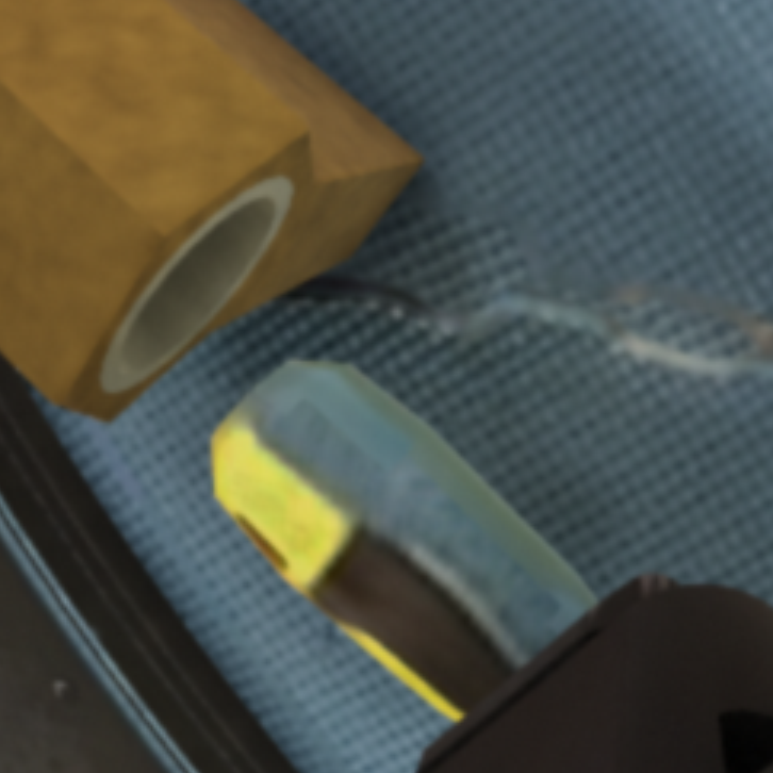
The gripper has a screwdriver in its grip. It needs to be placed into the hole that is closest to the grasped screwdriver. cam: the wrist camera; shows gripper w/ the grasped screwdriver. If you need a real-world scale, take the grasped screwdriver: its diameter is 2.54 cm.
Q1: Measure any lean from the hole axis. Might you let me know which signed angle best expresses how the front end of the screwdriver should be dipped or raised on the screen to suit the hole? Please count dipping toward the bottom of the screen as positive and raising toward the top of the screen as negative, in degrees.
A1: +4°
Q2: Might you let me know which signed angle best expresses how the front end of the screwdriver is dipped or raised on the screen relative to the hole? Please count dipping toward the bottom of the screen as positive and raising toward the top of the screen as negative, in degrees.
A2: -4°
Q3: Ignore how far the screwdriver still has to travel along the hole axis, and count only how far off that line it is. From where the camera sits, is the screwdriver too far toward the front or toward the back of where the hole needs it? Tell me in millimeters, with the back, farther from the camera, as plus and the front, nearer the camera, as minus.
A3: +5.2 mm
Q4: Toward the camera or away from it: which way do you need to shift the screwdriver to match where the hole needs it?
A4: Toward
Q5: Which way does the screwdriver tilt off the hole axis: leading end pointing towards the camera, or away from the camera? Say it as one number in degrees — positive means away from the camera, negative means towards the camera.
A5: -1
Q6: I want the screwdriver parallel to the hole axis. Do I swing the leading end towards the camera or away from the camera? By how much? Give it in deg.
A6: 1 degree away
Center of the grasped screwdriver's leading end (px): (246, 395)
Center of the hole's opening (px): (199, 286)
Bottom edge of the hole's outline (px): (122, 375)
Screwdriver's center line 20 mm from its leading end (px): (367, 513)
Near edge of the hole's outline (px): (177, 262)
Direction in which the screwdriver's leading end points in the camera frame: [-0.72, -0.69, -0.04]
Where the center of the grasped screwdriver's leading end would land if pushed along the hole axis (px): (174, 330)
